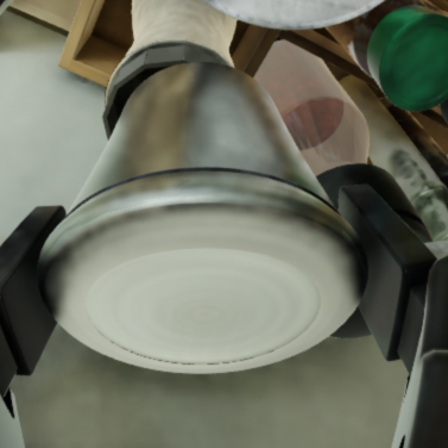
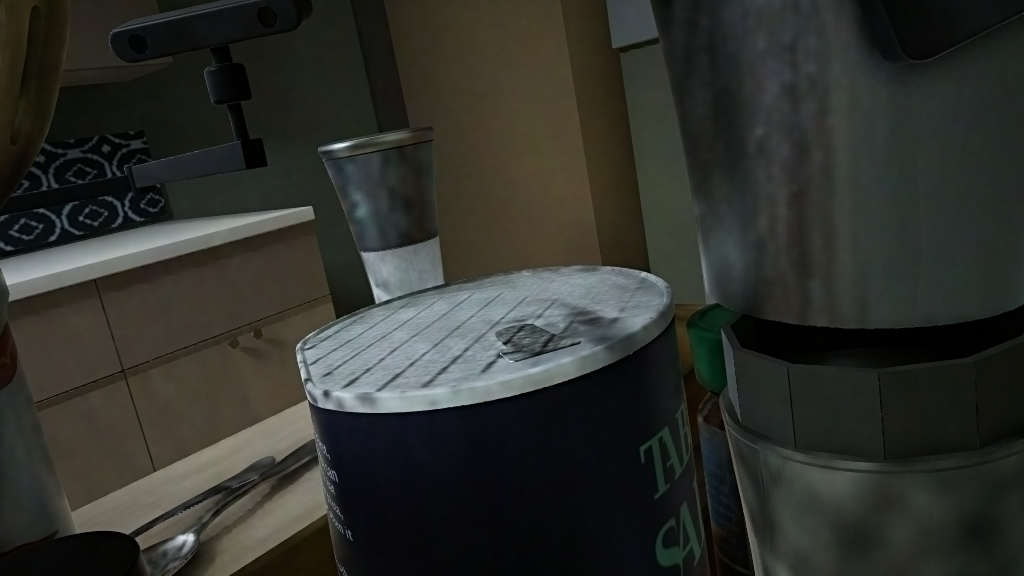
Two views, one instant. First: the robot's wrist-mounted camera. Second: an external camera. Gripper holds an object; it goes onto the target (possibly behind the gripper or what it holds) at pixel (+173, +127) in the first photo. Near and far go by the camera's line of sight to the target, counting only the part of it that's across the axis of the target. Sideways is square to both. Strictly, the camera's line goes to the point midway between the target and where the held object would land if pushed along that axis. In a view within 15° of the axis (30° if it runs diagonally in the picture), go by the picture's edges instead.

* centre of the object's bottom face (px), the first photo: (200, 133)
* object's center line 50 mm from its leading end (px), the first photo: (202, 272)
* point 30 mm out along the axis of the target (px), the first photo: (168, 189)
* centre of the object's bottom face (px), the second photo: (857, 283)
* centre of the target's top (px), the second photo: (868, 318)
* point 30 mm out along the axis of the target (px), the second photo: (853, 121)
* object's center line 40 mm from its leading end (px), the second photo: (858, 25)
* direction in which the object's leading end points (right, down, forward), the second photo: [0.11, 0.96, 0.24]
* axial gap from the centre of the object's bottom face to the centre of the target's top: 3 mm
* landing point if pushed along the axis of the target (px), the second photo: (859, 303)
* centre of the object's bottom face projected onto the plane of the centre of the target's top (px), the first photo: (200, 128)
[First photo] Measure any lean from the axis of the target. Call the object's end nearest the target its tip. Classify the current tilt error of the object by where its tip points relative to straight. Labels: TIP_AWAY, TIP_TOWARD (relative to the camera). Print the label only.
TIP_TOWARD
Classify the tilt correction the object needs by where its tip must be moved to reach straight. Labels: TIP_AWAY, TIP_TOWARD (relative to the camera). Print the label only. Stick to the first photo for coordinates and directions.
TIP_AWAY
